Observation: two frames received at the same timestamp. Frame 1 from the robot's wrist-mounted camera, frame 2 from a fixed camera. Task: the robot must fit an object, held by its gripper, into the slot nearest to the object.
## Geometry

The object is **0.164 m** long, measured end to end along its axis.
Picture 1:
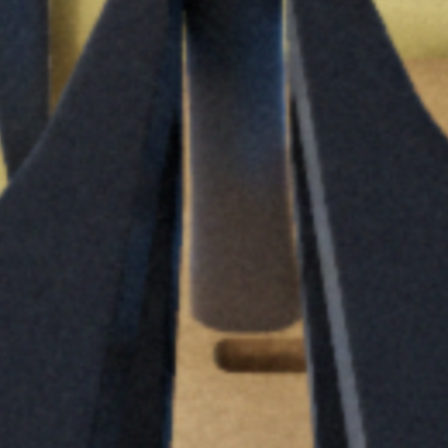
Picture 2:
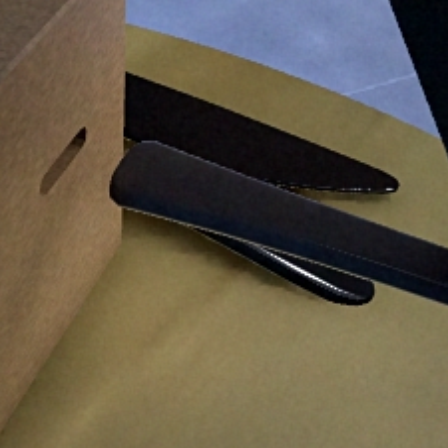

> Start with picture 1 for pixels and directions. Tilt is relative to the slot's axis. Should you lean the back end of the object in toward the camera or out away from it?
away
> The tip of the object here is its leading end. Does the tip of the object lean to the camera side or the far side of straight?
It leans to the far side, by 3°.
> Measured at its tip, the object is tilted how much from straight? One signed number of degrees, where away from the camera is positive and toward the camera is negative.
+3°
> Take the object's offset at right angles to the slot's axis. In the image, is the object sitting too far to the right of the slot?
No
